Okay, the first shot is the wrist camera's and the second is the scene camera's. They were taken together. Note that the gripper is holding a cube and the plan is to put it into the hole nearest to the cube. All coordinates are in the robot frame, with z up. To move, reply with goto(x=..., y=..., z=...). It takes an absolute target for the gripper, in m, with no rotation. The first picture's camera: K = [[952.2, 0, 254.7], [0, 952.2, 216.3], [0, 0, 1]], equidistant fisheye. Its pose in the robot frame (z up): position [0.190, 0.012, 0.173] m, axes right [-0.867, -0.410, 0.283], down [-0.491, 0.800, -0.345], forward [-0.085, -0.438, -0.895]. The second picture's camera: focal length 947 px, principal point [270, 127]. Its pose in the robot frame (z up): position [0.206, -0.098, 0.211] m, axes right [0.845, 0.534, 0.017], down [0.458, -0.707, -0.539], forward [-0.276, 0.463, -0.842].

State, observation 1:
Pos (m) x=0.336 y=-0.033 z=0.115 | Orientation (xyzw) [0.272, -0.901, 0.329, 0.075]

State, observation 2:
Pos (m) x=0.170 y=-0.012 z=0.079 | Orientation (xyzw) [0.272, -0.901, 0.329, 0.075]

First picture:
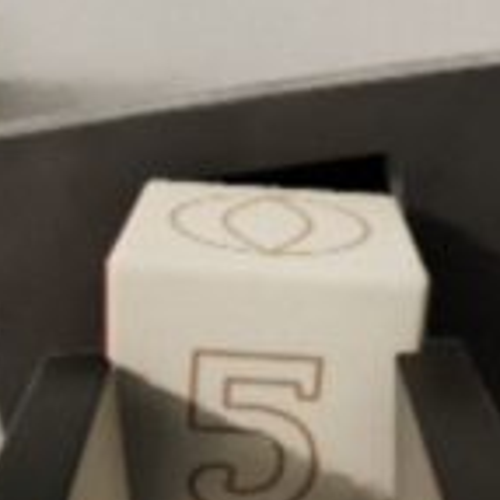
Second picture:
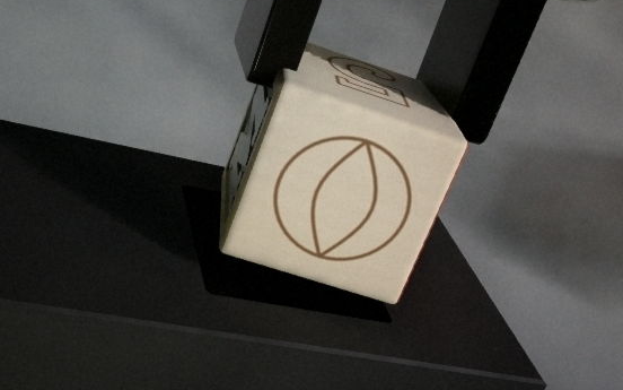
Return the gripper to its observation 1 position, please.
goto(x=0.336, y=-0.033, z=0.115)
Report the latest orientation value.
[0.272, -0.901, 0.329, 0.075]
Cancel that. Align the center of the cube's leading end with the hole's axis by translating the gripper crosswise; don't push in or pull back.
goto(x=0.168, y=-0.013, z=0.080)
